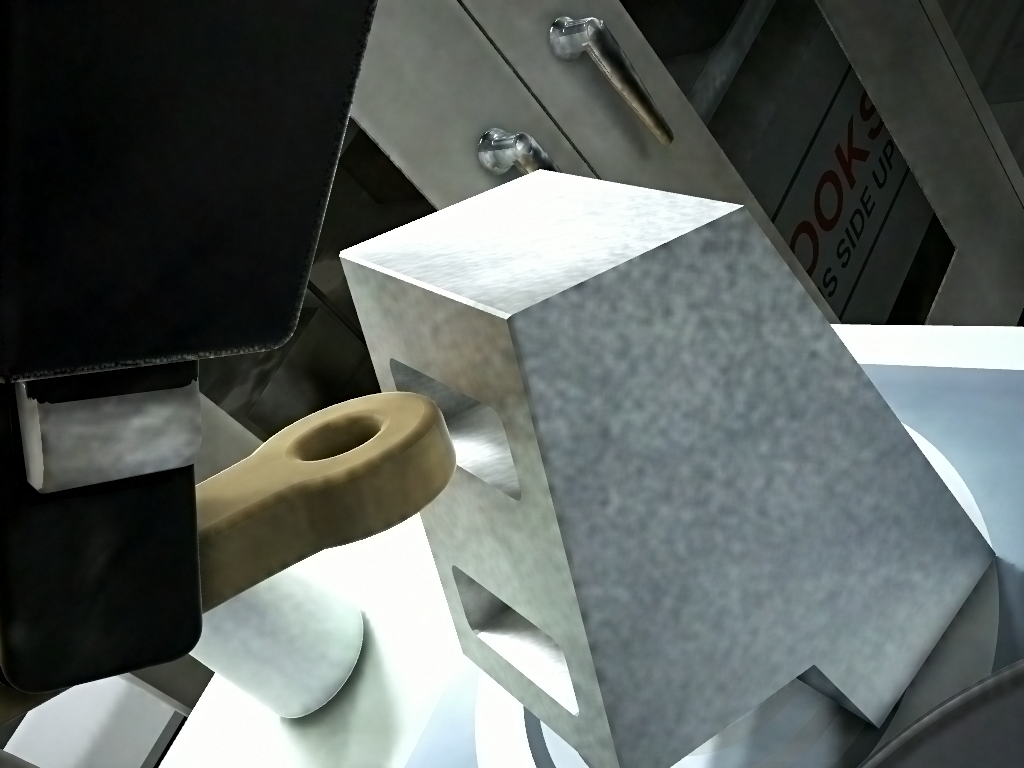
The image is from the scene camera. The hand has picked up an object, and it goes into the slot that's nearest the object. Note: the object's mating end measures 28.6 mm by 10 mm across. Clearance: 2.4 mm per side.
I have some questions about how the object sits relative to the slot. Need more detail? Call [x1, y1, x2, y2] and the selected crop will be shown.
[190, 170, 730, 710]
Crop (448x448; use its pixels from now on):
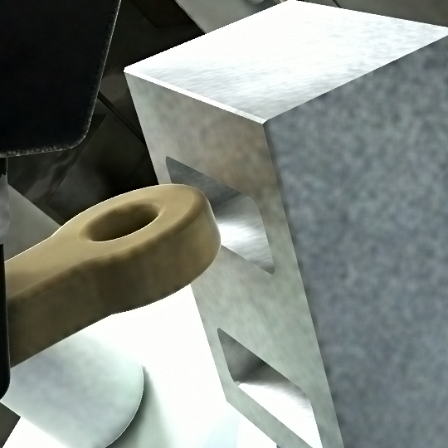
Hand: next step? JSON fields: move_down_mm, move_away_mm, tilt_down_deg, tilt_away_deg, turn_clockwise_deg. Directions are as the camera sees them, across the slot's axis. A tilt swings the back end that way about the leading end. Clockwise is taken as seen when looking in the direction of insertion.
{"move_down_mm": 1.5, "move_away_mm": 2.7, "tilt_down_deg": -1, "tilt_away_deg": 0, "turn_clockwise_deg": 5}
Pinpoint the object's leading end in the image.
[204, 208]
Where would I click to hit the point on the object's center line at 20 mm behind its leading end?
[103, 262]
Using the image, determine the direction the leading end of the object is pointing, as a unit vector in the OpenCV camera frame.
[0.80, -0.43, 0.42]
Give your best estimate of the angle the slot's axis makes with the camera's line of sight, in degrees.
69 degrees
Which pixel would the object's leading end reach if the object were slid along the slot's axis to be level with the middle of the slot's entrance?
[217, 201]
